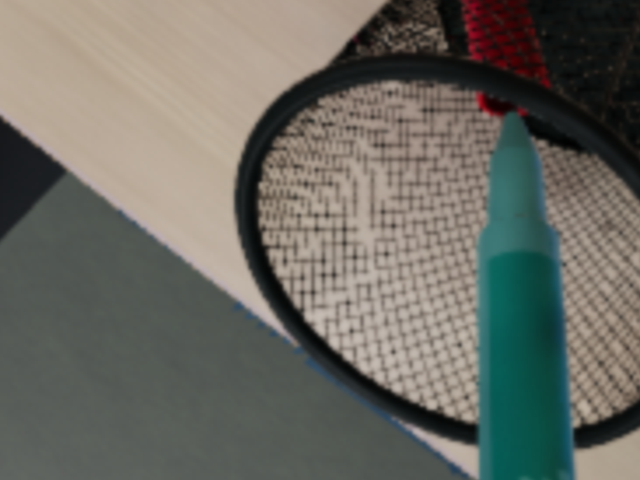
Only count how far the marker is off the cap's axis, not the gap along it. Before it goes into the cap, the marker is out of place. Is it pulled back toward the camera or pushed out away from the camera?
Pulled back

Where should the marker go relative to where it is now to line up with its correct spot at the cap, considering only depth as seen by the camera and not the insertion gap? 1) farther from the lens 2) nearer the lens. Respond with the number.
1

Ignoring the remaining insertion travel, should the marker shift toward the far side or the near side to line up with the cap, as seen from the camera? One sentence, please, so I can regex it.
It should shift toward the far side.

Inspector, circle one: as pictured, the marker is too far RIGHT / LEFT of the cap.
Left

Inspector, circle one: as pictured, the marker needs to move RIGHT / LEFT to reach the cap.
Right

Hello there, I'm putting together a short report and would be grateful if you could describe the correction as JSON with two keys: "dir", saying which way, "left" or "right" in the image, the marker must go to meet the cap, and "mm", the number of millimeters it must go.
{"dir": "right", "mm": 1}

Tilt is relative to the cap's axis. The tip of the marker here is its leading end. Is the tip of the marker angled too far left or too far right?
Too far right

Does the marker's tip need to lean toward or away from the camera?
It needs to lean toward the camera.

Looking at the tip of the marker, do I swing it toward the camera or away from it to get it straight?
Toward

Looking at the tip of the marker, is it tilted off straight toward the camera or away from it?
Away
